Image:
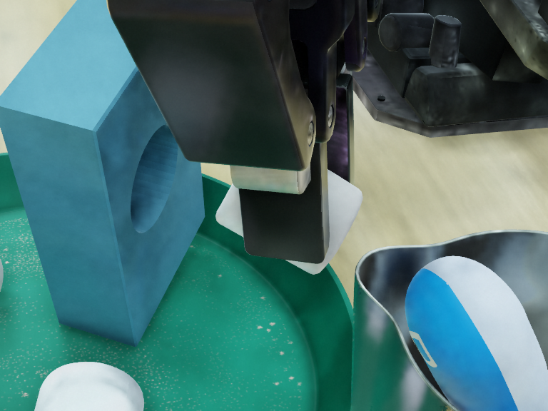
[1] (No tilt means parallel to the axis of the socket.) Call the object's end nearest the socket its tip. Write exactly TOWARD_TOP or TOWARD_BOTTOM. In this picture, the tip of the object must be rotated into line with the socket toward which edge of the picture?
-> TOWARD_BOTTOM
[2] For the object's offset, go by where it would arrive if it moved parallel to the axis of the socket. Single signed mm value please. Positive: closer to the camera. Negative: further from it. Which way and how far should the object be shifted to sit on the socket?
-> -4
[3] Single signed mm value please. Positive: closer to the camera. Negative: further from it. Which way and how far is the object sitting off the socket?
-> 4
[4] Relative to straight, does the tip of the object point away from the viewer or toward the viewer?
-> toward
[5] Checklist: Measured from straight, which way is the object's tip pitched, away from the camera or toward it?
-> The tip is pitched 16° toward the camera.
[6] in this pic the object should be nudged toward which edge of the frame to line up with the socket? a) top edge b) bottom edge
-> b
